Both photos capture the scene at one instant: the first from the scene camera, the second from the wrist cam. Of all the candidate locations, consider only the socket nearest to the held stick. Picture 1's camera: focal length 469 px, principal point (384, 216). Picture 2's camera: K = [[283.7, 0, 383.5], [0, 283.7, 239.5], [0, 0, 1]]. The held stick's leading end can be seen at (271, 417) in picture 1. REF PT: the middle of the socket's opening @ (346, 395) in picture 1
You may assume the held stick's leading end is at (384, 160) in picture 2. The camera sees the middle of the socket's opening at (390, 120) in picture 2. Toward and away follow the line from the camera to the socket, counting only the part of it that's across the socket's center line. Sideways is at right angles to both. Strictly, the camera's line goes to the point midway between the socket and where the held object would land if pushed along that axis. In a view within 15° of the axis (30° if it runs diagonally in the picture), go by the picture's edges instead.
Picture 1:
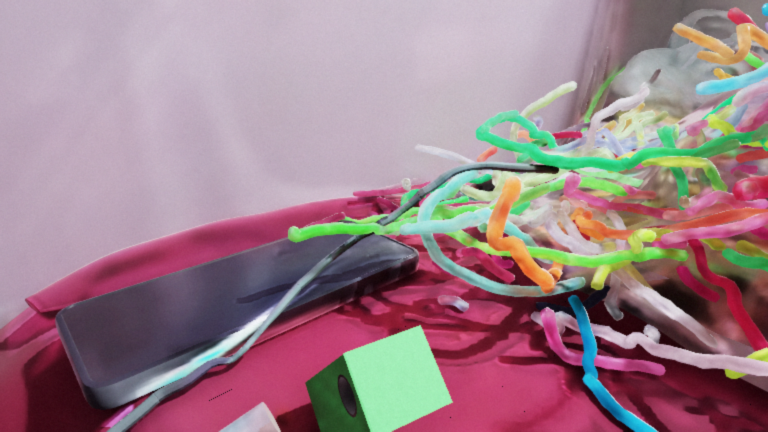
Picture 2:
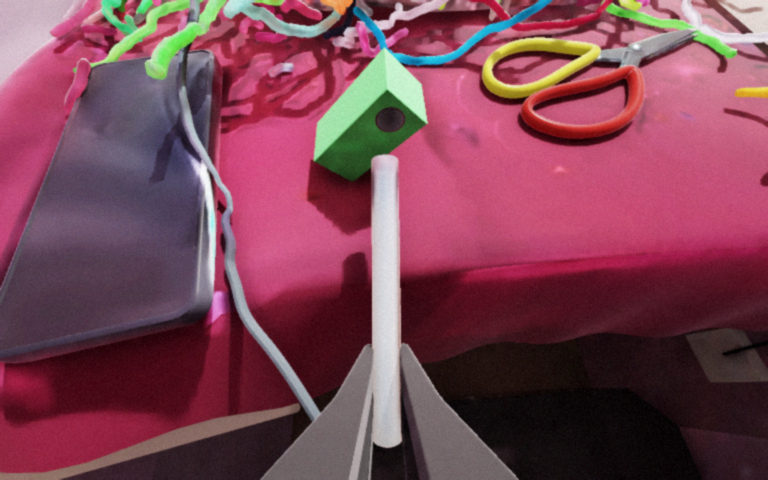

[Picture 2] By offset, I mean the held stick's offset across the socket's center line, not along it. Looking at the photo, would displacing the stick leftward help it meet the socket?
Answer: No
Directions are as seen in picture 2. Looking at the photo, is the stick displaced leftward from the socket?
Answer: Yes
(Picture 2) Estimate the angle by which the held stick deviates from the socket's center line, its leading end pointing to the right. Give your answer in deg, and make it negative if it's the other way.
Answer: 3
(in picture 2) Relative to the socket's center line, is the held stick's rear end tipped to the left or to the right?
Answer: Left
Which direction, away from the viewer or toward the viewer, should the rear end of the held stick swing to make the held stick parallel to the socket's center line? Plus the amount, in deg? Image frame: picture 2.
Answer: Toward, 21 degrees
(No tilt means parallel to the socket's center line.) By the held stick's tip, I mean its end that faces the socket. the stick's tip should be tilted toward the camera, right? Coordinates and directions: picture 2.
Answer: no
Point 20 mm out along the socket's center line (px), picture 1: (280, 423)
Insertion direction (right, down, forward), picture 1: [0.86, -0.19, 0.47]
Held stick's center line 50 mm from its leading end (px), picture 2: (386, 295)
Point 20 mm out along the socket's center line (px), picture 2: (392, 157)
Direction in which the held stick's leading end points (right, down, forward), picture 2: [-0.01, -0.99, 0.12]
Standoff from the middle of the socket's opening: 21.3 mm
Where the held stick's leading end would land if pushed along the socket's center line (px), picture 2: (382, 120)
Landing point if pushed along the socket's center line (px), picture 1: (342, 389)
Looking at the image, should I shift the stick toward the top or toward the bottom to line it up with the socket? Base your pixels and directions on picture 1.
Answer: Shift it toward the bottom of the image.
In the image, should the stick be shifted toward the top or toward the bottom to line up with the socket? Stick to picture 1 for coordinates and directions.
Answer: Toward the bottom
